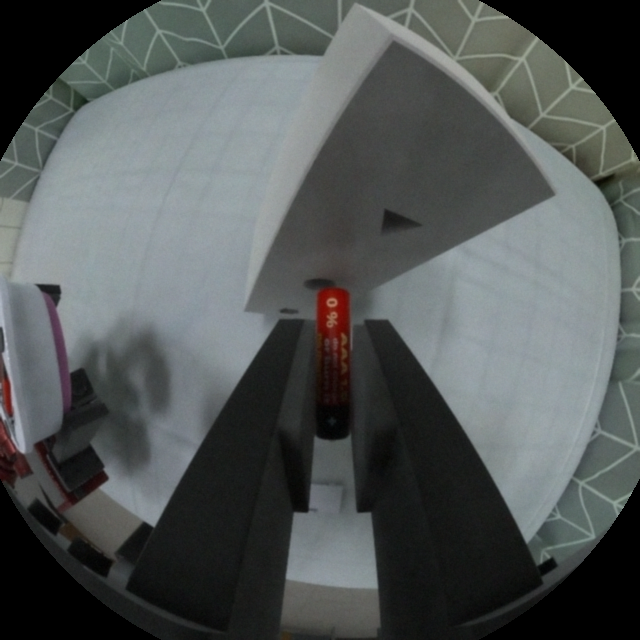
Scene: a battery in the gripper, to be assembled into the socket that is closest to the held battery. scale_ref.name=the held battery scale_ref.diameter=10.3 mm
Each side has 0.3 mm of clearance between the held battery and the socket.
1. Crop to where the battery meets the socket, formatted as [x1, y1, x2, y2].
[270, 250, 420, 400]
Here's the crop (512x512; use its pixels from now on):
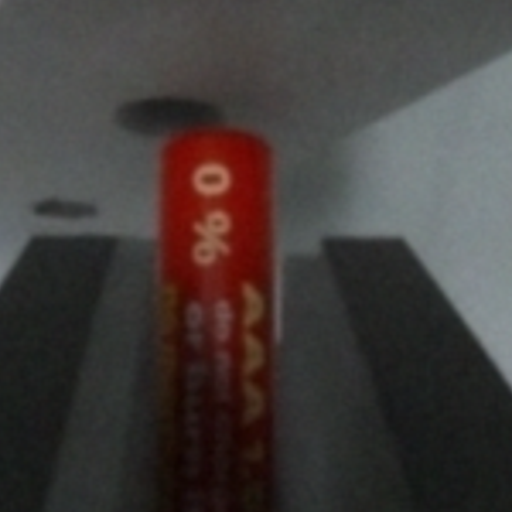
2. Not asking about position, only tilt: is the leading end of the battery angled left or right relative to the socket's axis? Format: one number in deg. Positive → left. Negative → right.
1
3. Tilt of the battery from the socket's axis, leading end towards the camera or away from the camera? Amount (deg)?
away, 1°
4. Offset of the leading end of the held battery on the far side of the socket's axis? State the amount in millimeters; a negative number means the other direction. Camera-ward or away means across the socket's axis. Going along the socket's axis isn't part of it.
-0.6
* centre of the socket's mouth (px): (171, 119)
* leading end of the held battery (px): (216, 142)
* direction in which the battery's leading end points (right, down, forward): [0.01, -0.97, 0.23]
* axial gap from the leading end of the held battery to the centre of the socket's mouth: 2.3 mm
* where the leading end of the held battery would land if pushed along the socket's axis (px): (217, 118)
